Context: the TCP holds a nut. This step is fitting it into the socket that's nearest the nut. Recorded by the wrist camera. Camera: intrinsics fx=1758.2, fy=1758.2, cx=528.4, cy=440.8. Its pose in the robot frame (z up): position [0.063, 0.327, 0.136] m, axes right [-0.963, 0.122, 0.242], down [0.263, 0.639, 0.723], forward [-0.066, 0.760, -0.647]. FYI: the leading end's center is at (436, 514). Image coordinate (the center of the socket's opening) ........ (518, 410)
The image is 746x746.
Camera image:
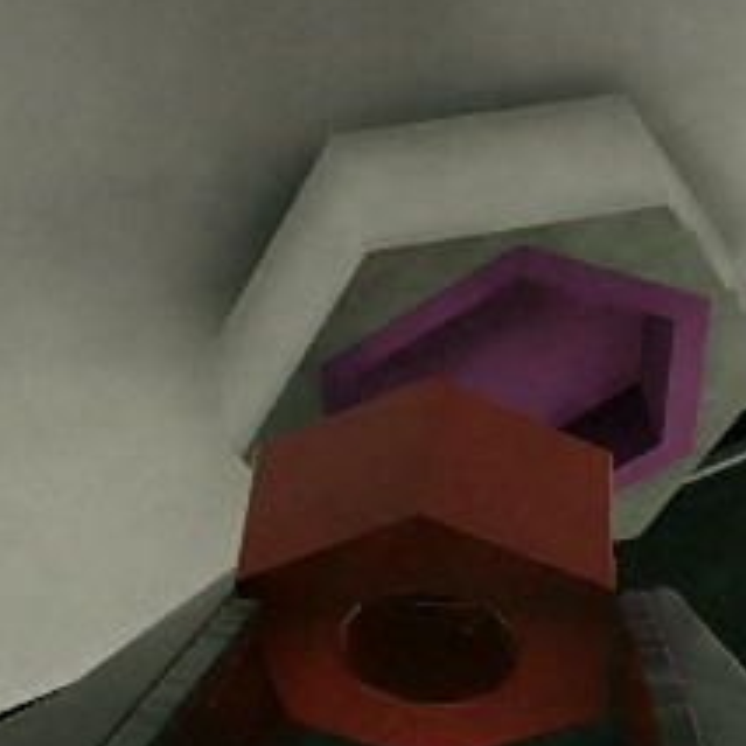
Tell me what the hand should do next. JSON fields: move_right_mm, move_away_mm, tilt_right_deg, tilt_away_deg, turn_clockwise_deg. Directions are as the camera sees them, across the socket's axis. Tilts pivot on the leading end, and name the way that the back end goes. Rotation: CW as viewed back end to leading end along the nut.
{"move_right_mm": 9.3, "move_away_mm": 7.5, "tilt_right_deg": 15, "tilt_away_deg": 4, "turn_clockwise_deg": 0}
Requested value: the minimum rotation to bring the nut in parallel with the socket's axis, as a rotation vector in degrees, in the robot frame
[-4, -15, 0]
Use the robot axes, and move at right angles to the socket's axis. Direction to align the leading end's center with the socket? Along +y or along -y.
+y
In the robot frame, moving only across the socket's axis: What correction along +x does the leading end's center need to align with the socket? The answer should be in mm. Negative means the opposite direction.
-9.7
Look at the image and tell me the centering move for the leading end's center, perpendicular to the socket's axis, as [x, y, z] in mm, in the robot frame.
[-9.7, 7.1, 0.0]
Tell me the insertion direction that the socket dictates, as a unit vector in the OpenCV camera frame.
[-0.24, -0.72, 0.65]
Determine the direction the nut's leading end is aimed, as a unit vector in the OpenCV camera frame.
[0.02, -0.73, 0.69]
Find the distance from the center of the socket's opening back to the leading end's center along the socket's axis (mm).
14.9 mm
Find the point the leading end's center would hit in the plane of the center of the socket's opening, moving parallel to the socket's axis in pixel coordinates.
(401, 386)
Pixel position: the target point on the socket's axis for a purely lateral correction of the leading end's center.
(559, 534)
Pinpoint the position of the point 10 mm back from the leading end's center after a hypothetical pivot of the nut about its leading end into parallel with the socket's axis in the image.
(463, 609)
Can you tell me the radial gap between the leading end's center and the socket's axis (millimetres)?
12.0 mm
